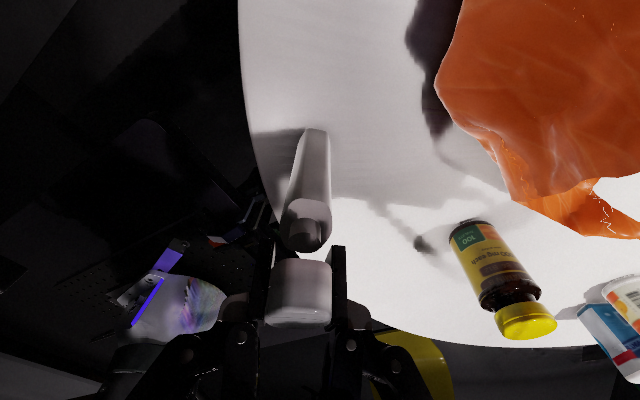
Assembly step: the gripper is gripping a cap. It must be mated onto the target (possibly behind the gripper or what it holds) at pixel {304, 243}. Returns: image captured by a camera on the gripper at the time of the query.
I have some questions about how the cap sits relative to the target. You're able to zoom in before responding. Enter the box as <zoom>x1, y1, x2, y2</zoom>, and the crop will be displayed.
<zoom>250, 220, 400, 370</zoom>
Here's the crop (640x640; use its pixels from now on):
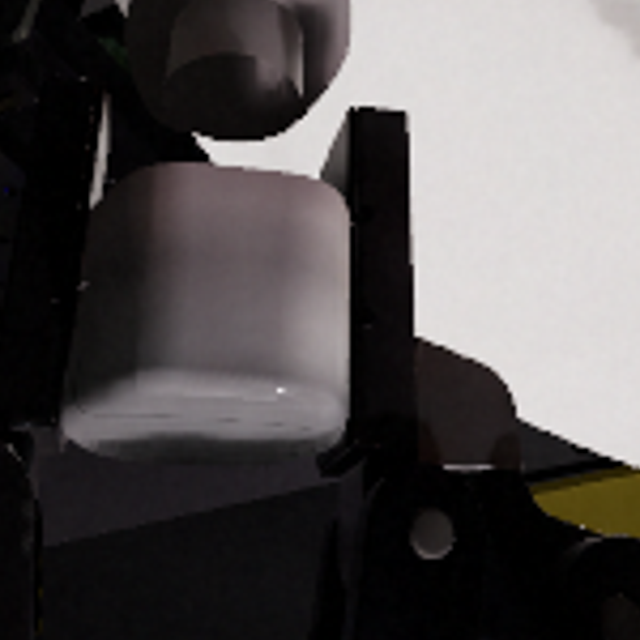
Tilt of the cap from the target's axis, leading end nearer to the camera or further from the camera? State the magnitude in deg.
Nearer, 15.3°
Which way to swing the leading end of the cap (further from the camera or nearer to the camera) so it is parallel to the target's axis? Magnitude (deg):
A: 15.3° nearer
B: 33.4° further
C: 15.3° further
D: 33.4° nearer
C
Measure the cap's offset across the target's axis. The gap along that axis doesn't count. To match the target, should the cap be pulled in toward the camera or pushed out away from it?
Pulled in
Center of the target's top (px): (231, 101)
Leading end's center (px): (216, 236)
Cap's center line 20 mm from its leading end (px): (202, 424)
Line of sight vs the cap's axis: 71.9°
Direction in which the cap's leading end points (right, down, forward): [0.03, -0.81, 0.58]
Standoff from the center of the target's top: 19.0 mm
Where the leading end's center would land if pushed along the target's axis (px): (227, 110)
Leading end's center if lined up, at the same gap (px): (221, 228)
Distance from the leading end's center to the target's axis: 1.9 mm
